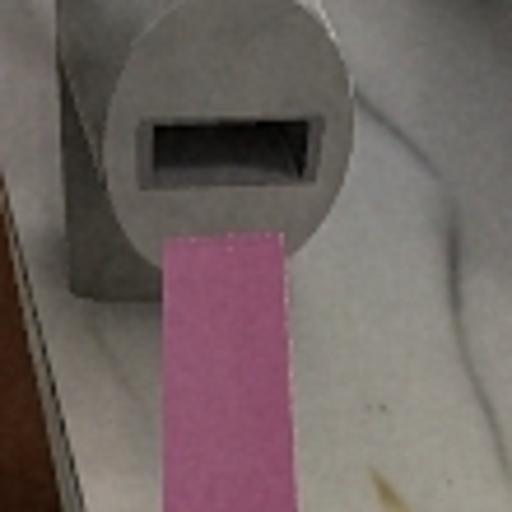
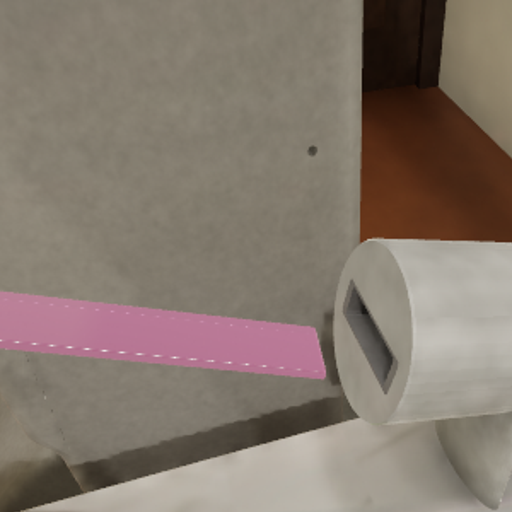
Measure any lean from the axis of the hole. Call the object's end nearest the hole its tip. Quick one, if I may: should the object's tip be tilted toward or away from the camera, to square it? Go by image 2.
Away
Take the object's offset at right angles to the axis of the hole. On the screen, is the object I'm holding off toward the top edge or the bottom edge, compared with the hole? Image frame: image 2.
bottom
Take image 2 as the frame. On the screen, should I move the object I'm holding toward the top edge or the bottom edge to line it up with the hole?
top
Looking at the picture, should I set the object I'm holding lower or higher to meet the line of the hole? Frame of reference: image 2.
higher
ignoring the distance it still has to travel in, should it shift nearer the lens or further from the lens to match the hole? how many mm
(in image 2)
nearer the lens, 7.0 mm
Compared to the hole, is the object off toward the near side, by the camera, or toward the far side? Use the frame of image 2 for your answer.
Toward the far side, 7.0 mm.
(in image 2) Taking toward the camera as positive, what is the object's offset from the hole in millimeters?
-7.0 mm
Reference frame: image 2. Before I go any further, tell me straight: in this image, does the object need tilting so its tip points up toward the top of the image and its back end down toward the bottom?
Yes
